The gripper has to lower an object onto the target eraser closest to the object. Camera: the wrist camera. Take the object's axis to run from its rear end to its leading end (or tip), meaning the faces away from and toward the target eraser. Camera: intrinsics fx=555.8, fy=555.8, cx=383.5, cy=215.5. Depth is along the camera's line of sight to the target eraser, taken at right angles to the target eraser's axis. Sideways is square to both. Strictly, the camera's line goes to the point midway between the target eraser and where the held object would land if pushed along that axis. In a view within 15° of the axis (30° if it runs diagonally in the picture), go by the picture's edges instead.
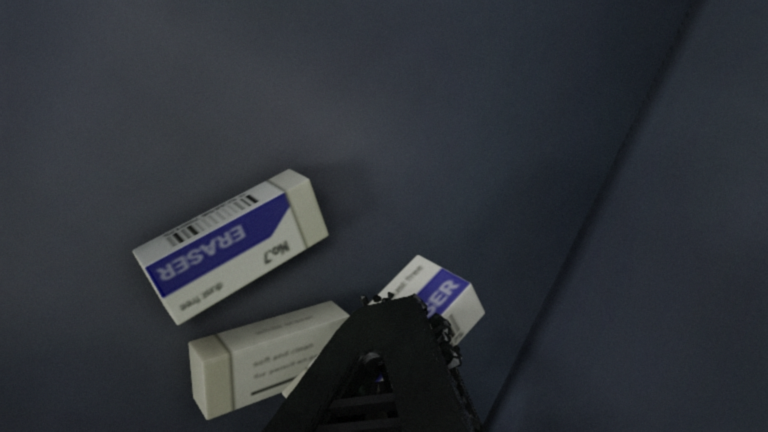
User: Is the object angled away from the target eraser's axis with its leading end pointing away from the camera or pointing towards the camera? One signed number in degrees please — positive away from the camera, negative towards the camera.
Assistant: -1.3

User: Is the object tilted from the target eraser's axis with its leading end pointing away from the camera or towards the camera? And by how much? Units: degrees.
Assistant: Towards, 1.3°

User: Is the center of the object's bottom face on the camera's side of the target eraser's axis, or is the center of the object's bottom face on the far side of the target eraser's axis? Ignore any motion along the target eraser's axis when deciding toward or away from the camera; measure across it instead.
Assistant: Far side

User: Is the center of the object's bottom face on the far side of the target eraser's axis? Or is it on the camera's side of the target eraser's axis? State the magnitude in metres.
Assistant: Far side, 0.0207 m

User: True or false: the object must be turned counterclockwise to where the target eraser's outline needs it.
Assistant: False

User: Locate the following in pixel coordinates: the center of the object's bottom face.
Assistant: (362, 332)

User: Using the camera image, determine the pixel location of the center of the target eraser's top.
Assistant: (246, 250)

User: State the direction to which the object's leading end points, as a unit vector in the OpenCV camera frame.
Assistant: [-0.61, -0.30, 0.74]

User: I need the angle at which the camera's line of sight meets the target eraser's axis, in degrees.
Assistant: 31.4°

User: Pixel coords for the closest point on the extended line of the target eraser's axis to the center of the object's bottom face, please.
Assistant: (297, 295)

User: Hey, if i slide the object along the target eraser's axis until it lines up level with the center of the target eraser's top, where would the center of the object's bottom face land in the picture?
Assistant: (307, 286)
